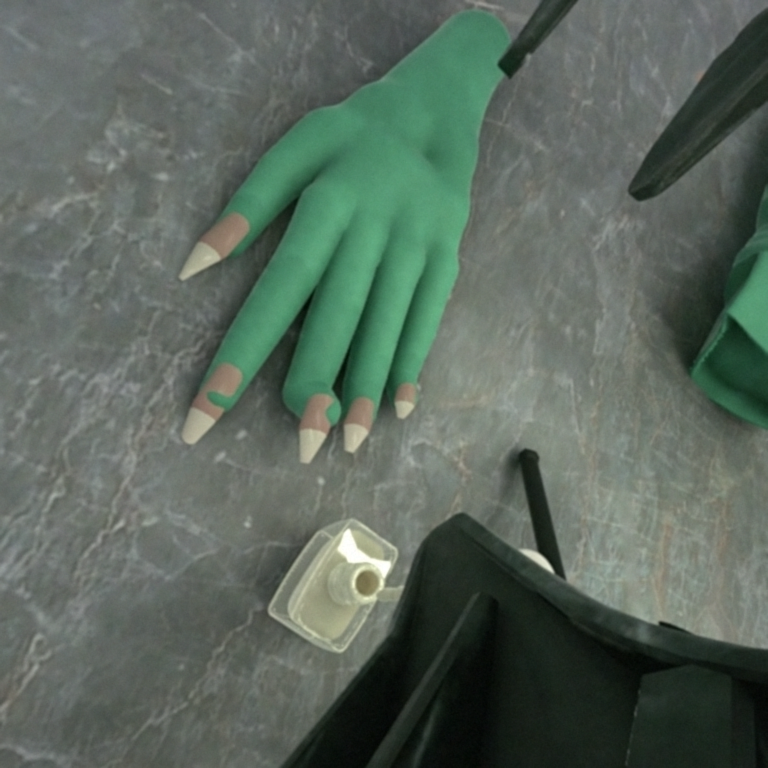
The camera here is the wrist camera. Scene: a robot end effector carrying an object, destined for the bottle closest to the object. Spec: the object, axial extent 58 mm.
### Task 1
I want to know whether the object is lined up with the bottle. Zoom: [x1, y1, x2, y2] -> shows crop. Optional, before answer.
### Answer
[330, 530, 430, 630]
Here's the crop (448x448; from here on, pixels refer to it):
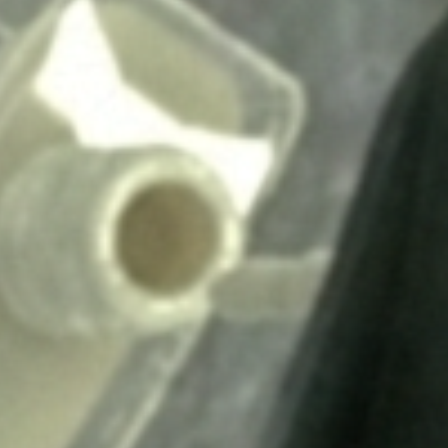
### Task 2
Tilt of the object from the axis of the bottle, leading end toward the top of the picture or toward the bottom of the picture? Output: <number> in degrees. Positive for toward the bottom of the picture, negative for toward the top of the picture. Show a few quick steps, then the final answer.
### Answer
Leading end at [220, 290]
10 mm back along its center line: [309, 287]
If it were straight, that would be at [298, 291]
The difference has a component of 3.3 px toward the top of the picture
At about 18.67 px/mm, that's 3.3 / 18.67 = 0.2 mm
Its back end leans asin(0.2 / 10) = 1° that way, so its leading end points toward the bottom of the picture
Answer: 1
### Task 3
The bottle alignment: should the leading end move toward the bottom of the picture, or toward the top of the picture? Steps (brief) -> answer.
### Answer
Leading end at [220, 290], bottle at [166, 237]
Gap along the axis ≈ 7.2 mm
Pushed straight in, it lands at [169, 289]
Its miss has a component of 52.2 px toward the bottom of the picture
Scale that way ≈ 17.01 px/mm
Offset = 52.2 / 17.01 = 3.1 mm
Answer: up
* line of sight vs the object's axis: 30°
